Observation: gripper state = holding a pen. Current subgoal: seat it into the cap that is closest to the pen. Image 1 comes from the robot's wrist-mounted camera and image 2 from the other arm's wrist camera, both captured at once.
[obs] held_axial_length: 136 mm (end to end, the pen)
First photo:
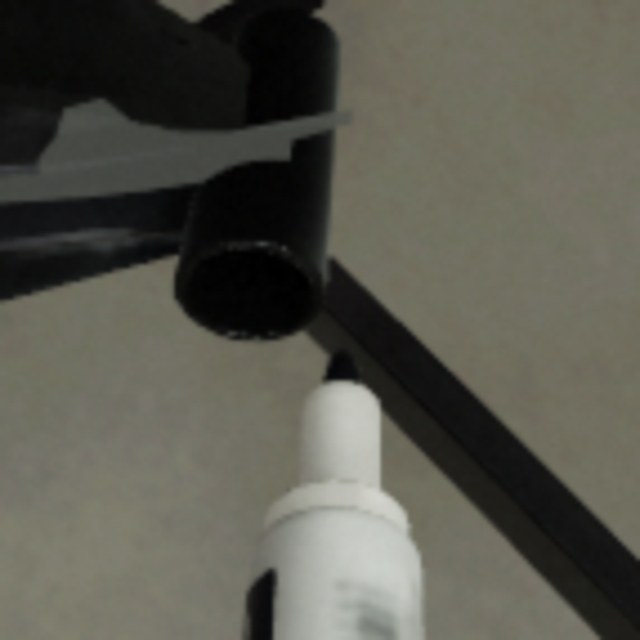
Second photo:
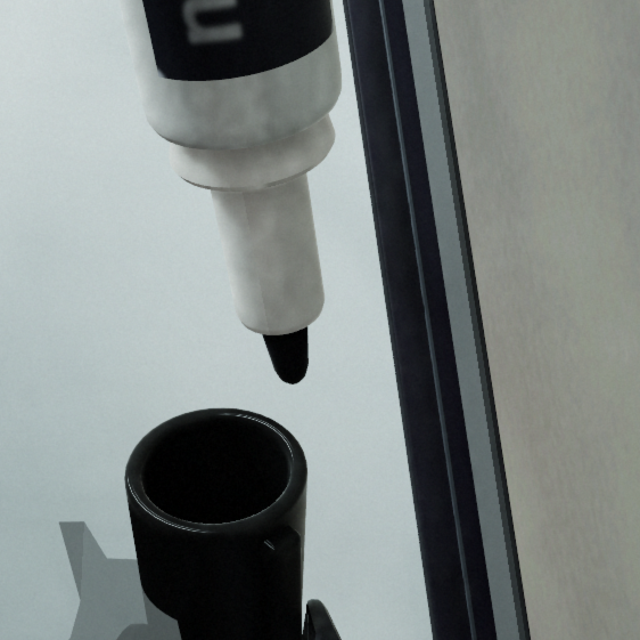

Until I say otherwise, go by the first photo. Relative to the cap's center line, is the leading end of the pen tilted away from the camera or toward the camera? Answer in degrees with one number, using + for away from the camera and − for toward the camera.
8
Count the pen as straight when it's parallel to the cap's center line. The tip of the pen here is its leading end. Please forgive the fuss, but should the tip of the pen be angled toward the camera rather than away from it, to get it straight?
Yes
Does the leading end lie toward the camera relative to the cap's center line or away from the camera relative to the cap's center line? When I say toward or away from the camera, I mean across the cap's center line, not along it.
away
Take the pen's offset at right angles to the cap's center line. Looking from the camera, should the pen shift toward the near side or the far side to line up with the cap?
Near side
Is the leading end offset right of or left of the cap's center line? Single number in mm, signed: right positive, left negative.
9
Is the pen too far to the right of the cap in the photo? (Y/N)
Y
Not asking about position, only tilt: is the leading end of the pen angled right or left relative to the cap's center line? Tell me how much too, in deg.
1° left
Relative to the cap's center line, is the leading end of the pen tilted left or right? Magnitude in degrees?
1° left
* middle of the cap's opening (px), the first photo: [249, 294]
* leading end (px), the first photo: [343, 352]
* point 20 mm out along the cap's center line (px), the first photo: [226, 466]
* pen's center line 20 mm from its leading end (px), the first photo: [337, 505]
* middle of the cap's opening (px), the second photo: [215, 465]
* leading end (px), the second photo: [294, 381]
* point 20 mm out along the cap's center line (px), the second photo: [205, 251]
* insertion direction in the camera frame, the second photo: [0.01, 0.86, 0.52]
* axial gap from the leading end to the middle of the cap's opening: 0 mm
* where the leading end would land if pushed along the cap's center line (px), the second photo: [294, 382]
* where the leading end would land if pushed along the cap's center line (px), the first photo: [343, 352]
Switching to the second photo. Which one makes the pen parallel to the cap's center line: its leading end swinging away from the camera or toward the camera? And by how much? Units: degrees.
1° away
